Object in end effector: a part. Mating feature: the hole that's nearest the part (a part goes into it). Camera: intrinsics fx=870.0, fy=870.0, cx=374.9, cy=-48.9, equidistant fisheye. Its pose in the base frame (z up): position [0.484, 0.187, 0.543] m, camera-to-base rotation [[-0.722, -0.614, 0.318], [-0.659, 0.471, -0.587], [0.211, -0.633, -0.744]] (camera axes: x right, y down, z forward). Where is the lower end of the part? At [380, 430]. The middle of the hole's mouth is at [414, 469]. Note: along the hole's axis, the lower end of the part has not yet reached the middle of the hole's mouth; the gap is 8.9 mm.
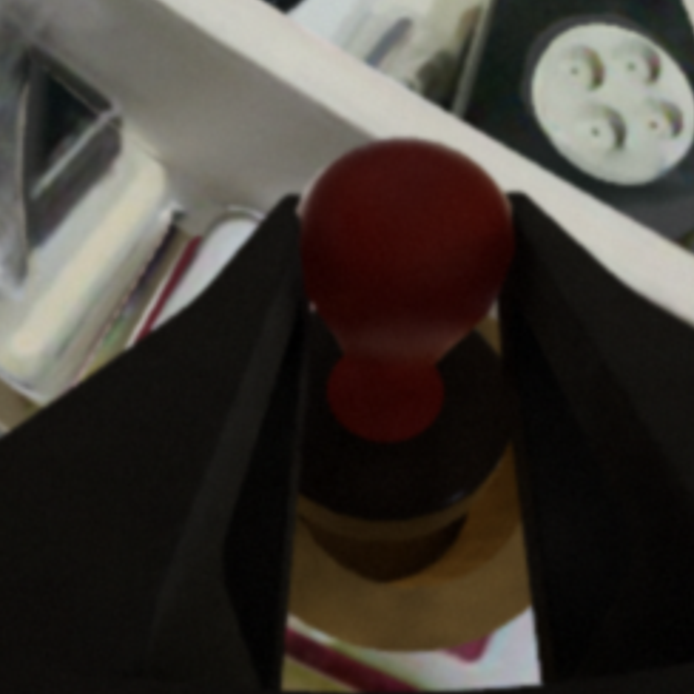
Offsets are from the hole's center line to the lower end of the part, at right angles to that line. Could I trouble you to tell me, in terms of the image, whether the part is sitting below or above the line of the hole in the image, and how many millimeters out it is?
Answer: Above, 6.2 mm
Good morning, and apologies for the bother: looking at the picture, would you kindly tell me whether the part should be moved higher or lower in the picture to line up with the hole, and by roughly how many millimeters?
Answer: Lower, by 6.2 mm
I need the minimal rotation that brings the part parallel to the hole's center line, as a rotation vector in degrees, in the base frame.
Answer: [-4, -17, 0]
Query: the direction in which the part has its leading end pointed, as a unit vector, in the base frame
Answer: [-0.29, 0.08, -0.96]
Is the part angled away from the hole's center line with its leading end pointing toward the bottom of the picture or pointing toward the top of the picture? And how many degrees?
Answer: down, 14.4 degrees
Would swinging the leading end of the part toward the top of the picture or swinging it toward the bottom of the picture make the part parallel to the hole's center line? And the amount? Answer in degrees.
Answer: up, 14.4 degrees
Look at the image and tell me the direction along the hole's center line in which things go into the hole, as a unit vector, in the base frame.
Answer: [0.00, 0.00, -1.00]
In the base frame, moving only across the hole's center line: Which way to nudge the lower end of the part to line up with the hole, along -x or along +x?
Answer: -x
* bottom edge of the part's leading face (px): [382, 543]
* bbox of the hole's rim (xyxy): [289, 354, 531, 587]
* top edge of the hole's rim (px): [412, 353]
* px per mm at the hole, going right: 5.2
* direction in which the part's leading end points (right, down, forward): [-0.05, 0.82, 0.58]
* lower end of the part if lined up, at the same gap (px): [426, 463]
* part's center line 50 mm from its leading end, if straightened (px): [465, 371]
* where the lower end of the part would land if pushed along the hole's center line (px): [369, 437]
